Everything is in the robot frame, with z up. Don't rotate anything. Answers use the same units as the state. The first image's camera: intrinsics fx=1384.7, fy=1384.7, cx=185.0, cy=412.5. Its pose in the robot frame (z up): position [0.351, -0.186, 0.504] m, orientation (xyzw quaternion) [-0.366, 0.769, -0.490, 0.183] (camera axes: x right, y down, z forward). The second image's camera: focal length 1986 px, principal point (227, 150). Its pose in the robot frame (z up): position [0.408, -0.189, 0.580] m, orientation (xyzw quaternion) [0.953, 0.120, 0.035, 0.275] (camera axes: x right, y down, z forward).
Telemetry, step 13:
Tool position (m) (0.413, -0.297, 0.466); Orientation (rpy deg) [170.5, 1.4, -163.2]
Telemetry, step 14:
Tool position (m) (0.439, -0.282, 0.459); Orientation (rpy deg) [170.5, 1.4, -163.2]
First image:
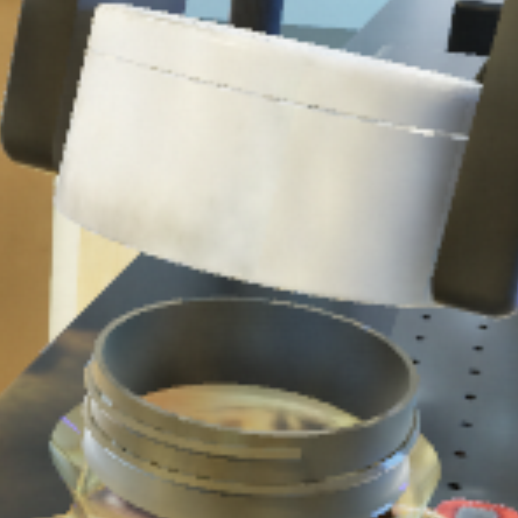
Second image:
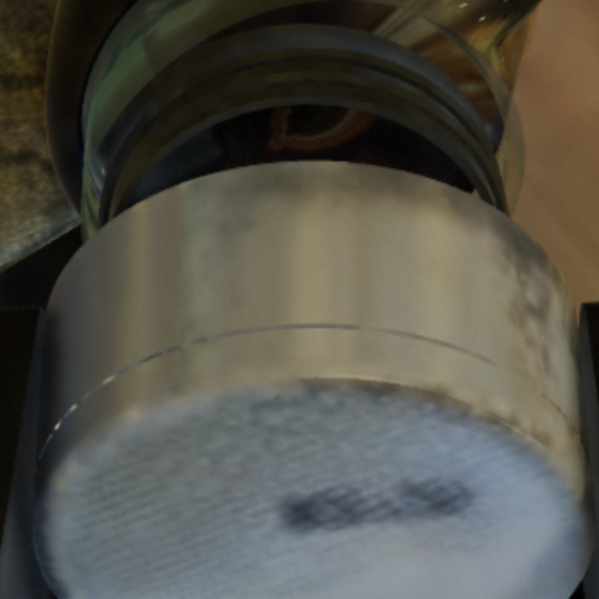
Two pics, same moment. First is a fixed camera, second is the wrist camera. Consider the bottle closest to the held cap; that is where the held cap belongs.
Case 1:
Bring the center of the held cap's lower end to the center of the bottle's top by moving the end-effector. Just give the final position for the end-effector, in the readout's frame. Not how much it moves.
(0.440, -0.284, 0.446)
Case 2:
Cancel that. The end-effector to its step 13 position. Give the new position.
(0.413, -0.297, 0.466)
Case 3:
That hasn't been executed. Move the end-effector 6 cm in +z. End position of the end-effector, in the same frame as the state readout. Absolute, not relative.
(0.439, -0.282, 0.519)
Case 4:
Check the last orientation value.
[170.5, 1.4, -163.2]
